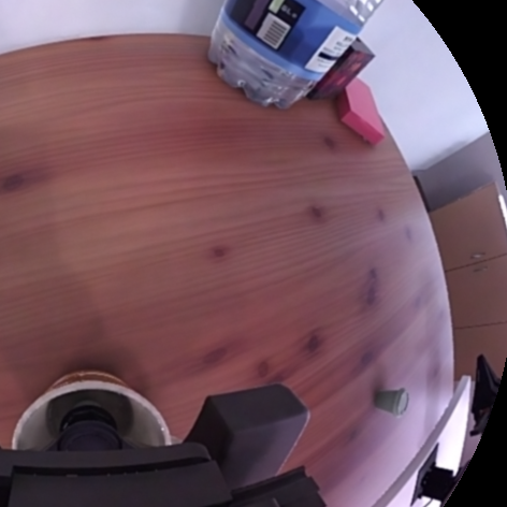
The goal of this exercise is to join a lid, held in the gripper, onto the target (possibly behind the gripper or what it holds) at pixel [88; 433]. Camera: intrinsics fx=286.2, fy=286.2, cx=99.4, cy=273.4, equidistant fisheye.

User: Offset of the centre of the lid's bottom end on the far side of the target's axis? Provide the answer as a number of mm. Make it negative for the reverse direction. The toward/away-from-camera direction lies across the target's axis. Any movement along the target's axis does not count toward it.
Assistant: 2.6
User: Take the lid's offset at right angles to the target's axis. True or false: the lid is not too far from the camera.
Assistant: False
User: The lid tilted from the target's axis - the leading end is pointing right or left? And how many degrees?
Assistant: 0°
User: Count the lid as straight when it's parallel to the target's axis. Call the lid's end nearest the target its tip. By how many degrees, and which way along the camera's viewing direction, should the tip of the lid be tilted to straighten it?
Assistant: 5° away from the camera
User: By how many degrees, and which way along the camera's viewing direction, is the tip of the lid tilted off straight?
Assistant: 5° toward the camera
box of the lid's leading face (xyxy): [56, 420, 122, 474]
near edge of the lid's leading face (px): (88, 420)
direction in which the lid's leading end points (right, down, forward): [-0.06, 0.09, 0.99]
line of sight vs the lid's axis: 30°
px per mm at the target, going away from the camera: 1.5
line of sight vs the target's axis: 22°
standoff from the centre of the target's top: 17.3 mm
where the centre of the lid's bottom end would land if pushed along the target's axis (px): (89, 437)
